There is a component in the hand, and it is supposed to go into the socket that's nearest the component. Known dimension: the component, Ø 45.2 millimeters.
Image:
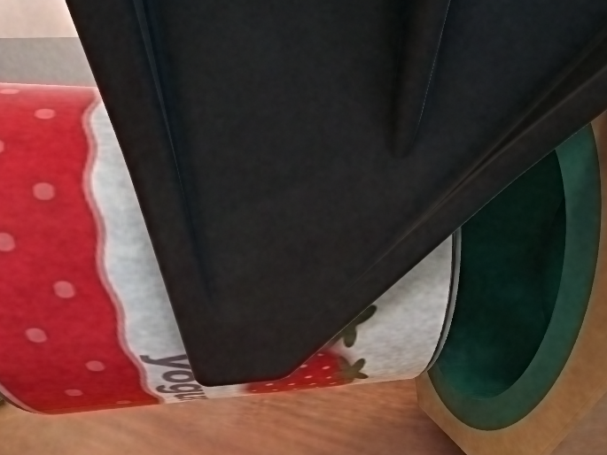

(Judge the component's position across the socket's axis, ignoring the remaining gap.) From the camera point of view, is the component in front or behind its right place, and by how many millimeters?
Behind, 4 mm
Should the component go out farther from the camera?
No
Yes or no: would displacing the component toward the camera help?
Yes
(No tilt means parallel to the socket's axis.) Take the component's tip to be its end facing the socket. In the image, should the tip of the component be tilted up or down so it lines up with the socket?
down
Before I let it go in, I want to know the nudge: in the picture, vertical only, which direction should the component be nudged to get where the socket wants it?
Down
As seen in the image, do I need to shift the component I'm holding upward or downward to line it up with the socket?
downward
